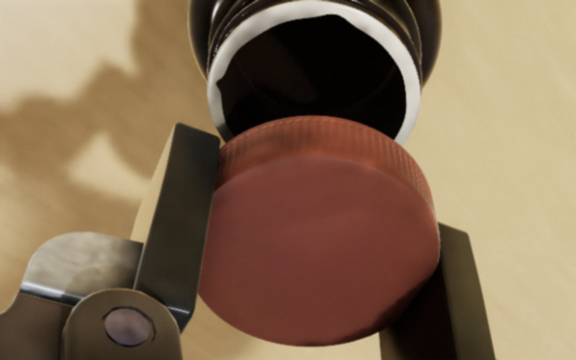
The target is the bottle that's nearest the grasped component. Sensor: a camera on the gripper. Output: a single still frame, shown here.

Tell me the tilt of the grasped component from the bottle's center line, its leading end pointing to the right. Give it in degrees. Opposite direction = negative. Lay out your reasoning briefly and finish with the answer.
Leading end at (313, 220)
10 mm back along its center line: (313, 258)
If it were straight, that would be at (312, 261)
The difference has a component of 1.6 px to the right
At about 6.28 px/mm, that's 1.6 / 6.28 = 0.3 mm
Its back end leans asin(0.3 / 10) = 2° that way, so its leading end points to the left
Final answer: -2
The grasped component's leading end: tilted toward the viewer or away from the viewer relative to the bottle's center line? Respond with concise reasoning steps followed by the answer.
If it were straight, the grasped component would be seen about 41° from end-on
It's seen about 38° from end-on
Its back end leans 41 - 38 = 3° toward the viewer, so its leading end points away from the viewer
Final answer: Away
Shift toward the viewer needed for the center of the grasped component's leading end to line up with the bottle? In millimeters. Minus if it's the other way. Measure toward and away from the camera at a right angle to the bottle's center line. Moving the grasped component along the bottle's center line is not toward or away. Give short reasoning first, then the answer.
Leading end at (313, 220), bottle at (314, 103)
Gap along the axis ≈ 9.7 mm
Pushed straight on, it lands at (314, 184)
Its miss has a component of 81.6 px away from the viewer
Scale that way ≈ 4.75 px/mm
Offset = 81.6 / 4.75 = 17.2 mm
Final answer: +17.2
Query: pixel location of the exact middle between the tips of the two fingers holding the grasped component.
(309, 215)
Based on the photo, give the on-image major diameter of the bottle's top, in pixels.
214
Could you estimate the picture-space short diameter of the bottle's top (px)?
182
